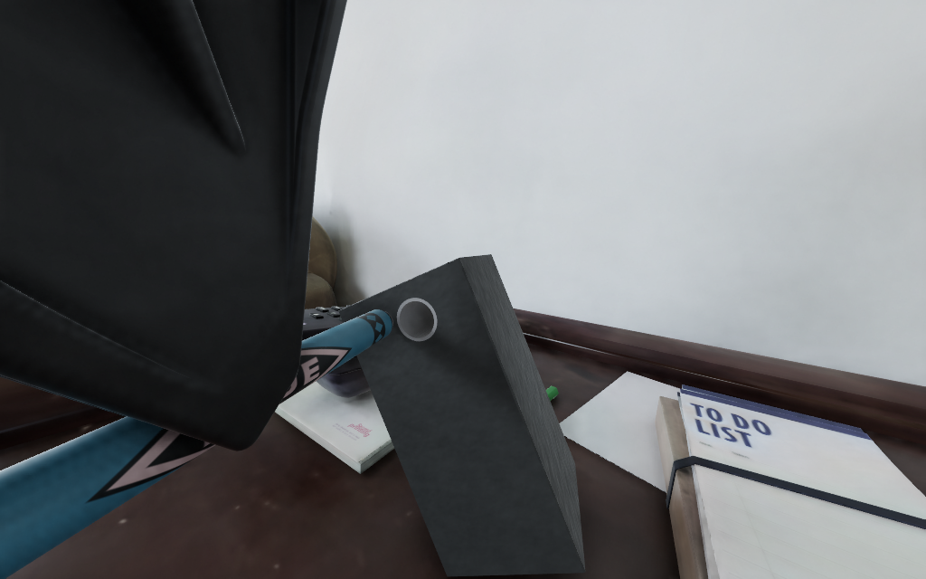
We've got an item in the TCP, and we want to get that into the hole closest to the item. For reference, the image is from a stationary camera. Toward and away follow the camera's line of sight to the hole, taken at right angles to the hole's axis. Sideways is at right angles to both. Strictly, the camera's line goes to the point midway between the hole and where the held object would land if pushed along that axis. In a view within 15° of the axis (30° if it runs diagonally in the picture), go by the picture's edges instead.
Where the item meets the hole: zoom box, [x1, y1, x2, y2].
[290, 240, 450, 400]
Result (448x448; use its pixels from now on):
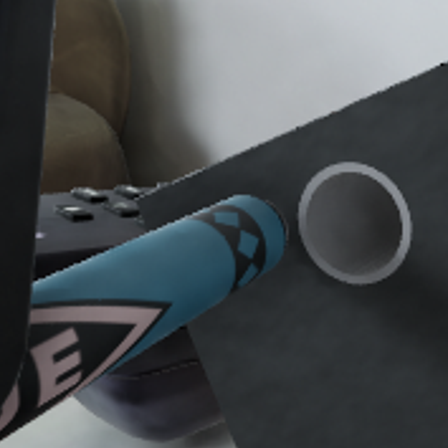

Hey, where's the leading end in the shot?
[264, 227]

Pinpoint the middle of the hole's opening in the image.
[353, 224]

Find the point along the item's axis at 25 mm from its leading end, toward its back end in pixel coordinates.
[82, 323]

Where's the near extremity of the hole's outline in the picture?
[396, 203]

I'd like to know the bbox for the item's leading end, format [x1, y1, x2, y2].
[233, 194, 294, 259]

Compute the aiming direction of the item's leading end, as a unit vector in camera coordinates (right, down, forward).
[0.26, -0.17, 0.95]

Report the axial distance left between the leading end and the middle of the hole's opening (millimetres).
3.9 mm

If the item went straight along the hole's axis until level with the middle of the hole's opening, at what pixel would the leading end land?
[284, 218]

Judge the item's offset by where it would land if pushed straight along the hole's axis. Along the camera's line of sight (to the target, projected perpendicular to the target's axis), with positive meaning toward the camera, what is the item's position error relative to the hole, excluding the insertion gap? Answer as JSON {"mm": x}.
{"mm": -7.1}

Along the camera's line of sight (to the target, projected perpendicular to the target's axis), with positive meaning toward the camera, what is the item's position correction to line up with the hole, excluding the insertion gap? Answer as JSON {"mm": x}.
{"mm": 7.1}

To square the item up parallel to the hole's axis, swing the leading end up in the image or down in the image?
Down

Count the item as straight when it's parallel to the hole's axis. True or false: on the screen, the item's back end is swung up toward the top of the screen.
False

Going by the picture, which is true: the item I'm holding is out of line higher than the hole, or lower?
higher

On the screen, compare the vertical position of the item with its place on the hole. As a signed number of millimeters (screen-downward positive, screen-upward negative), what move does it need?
+3.6 mm
